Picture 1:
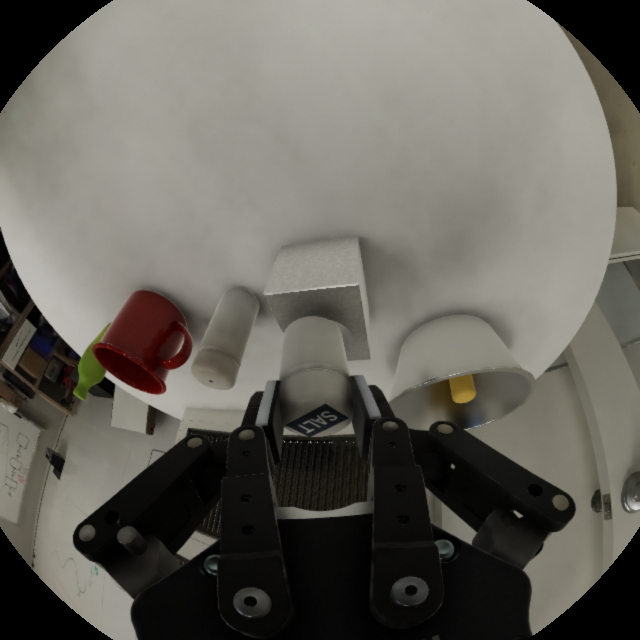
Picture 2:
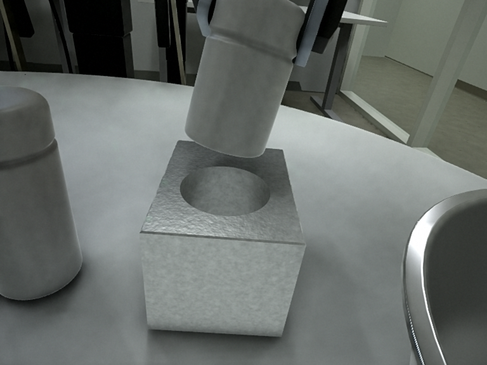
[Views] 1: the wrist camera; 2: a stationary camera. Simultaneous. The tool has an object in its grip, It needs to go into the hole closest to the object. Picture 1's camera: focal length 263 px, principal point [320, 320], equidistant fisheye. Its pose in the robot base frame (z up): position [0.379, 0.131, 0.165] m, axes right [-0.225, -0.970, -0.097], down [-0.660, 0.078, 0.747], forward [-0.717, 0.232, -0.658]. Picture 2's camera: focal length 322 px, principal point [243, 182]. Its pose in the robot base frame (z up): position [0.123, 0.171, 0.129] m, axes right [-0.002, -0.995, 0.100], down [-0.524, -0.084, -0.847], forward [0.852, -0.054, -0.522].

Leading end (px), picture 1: [312, 338]
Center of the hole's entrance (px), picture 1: [323, 337]
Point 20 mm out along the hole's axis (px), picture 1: [321, 361]
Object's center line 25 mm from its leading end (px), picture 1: [313, 367]
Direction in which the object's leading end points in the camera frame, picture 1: [-0.05, -0.58, 0.81]
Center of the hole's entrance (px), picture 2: [225, 188]
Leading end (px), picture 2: [223, 143]
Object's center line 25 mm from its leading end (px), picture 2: [239, 88]
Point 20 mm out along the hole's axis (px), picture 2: [229, 146]
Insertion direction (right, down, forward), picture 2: [-0.10, 0.85, 0.52]
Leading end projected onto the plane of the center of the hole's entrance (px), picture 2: [221, 169]
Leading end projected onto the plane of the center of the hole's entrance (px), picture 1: [314, 322]

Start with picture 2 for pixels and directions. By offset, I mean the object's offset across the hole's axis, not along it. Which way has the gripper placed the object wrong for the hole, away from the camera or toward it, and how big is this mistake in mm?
Away from the camera, 16 mm.

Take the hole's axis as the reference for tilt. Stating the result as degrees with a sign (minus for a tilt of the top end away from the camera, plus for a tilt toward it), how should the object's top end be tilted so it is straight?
+11°

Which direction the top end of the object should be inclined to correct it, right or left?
It should be inclined to the left.

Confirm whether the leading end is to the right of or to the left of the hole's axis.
Left

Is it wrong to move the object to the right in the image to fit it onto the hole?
No

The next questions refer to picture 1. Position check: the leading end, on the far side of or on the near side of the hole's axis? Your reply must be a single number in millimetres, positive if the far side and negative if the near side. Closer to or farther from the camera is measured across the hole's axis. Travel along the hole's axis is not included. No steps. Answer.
-15
